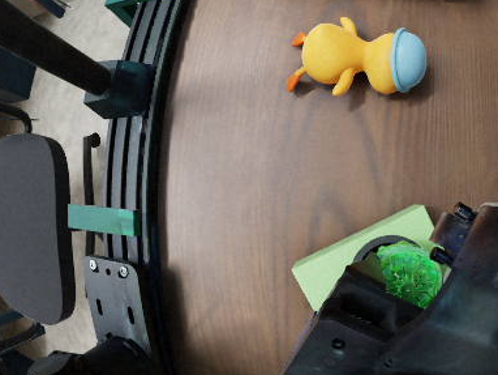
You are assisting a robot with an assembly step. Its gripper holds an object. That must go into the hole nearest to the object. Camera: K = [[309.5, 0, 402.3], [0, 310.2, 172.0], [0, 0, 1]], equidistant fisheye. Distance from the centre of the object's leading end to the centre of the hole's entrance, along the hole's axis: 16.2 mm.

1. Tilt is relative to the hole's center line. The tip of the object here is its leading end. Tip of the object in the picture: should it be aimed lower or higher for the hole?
lower

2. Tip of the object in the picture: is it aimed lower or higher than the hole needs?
higher

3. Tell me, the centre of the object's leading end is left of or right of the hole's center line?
right

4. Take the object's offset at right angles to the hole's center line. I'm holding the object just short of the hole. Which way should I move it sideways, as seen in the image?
Left.

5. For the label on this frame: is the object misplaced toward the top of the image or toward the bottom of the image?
Top

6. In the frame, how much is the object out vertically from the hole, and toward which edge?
6 mm, toward the top edge

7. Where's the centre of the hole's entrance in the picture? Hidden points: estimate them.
(391, 275)

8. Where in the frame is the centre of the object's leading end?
(400, 273)

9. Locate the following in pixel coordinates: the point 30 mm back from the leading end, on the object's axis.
(407, 287)

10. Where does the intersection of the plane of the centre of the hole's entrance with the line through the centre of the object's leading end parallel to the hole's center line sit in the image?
(395, 268)
